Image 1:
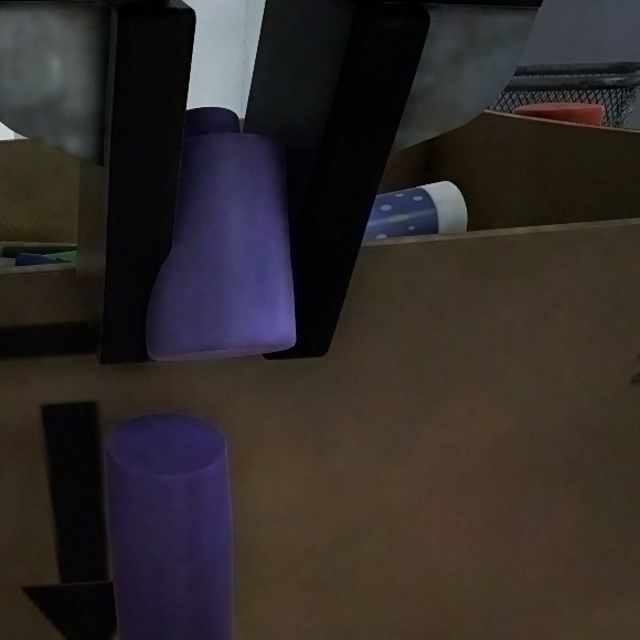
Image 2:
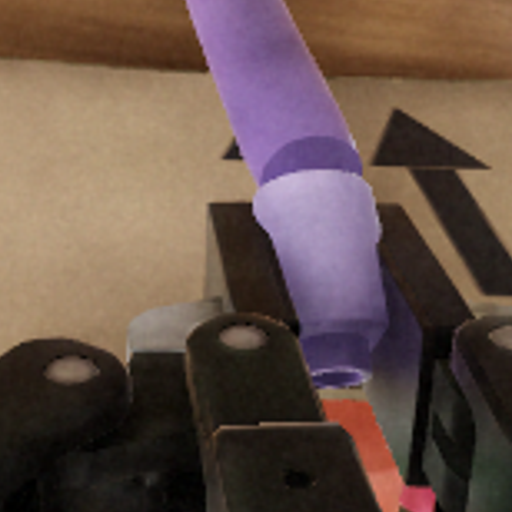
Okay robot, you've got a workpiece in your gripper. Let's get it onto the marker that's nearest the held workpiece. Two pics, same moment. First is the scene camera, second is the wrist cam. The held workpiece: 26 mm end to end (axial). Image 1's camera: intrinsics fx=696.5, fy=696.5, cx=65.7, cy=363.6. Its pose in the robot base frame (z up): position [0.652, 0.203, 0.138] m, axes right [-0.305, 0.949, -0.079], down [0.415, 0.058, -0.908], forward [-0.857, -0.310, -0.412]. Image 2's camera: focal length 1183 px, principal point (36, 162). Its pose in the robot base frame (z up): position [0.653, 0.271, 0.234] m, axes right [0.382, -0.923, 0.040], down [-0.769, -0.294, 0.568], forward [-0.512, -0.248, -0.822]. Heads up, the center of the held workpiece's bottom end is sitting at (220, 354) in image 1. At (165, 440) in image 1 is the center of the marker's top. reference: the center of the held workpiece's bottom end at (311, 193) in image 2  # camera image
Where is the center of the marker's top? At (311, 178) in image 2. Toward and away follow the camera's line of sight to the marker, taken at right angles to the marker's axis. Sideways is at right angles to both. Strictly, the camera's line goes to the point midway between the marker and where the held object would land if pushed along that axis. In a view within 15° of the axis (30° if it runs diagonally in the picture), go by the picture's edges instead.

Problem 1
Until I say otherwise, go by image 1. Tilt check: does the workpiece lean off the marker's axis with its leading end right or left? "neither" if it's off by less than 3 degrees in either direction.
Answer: Right

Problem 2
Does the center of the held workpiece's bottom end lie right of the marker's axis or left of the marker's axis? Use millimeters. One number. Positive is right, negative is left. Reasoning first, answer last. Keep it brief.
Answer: Leading end at (220, 354), marker at (165, 440)
Gap along the axis ≈ 15.3 mm
Pushed straight on, it lands at (219, 472)
Its miss has a component of 53.7 px right
Scale that way ≈ 8.22 px/mm
Offset = 53.7 / 8.22 = 6.5 mm
Answer: 6.5

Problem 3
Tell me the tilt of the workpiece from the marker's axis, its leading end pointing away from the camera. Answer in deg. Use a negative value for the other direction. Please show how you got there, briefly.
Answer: If it were straight, the workpiece would be seen about 66° from end-on
It's seen about 94° from end-on
Its back end leans 94 - 66 = 28° farther from the camera, so its leading end points closer to the camera
Answer: -28

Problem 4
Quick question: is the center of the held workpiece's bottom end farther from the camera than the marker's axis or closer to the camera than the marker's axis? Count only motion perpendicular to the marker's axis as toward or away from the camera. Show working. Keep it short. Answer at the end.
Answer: Image 1: leading end at (220, 354), marker at (165, 440)
Image 2: leading end at (311, 193), marker at (311, 178)
Let g be the gap along the axis, d the offset away from image 1's camera, and s the offset to the right in image 1
s ≈ 6.5 mm
In image 1 it looks 9.3 mm out along the axis: 0.86 g + 0.51 d - 0.02 s = 9.3
In image 2 it looks -0.7 mm across the axis (right is positive): -0.62 d - 0.78 s = -0.7
Solving: g = 15.1 mm, d = -7.0 mm
Answer: Closer
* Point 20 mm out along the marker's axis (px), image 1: (161, 293)
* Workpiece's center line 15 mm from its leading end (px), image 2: (323, 297)
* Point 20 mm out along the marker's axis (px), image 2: (345, 262)
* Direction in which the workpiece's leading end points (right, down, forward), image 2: [0.00, -0.89, 0.46]
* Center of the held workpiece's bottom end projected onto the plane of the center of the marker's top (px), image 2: (287, 132)
